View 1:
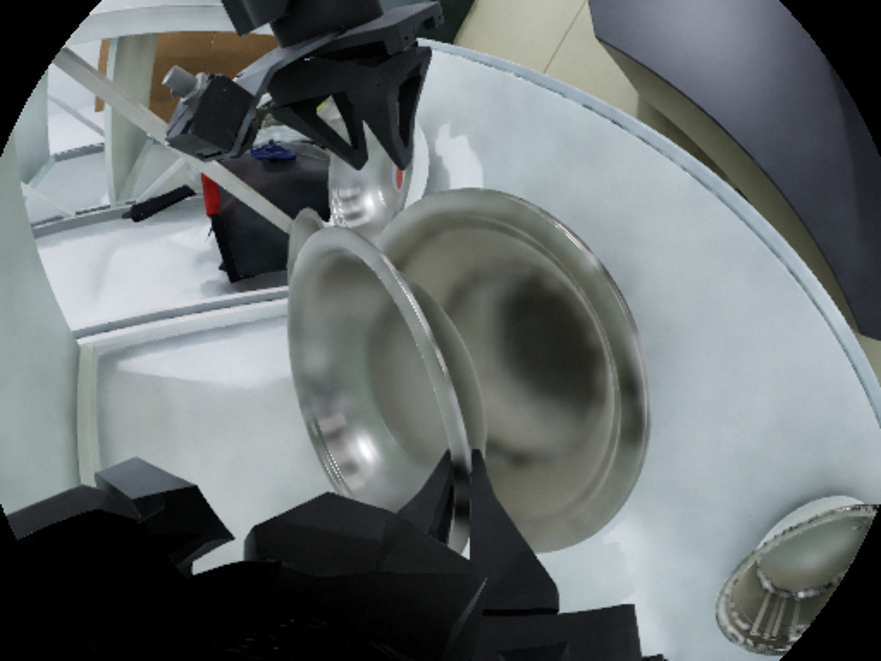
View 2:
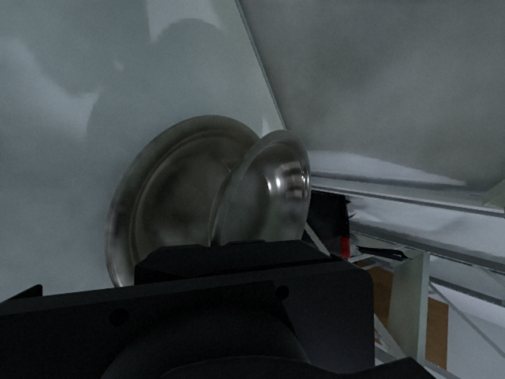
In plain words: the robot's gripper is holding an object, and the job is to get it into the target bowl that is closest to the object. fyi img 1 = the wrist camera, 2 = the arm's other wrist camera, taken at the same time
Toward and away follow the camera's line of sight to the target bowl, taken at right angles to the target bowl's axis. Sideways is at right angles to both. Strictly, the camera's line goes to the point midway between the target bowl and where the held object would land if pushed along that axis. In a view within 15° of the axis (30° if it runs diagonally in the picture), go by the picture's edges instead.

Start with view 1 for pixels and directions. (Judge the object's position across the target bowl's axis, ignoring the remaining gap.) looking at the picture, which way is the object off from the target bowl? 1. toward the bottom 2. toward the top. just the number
2
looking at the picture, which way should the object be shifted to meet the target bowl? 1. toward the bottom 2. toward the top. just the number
1
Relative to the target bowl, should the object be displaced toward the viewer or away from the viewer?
Toward the viewer
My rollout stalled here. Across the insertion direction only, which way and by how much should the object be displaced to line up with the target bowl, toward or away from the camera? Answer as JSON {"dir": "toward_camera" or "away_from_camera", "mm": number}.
{"dir": "toward_camera", "mm": 26.1}
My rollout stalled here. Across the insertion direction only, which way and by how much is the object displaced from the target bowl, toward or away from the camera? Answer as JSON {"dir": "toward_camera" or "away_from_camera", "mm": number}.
{"dir": "away_from_camera", "mm": 26.1}
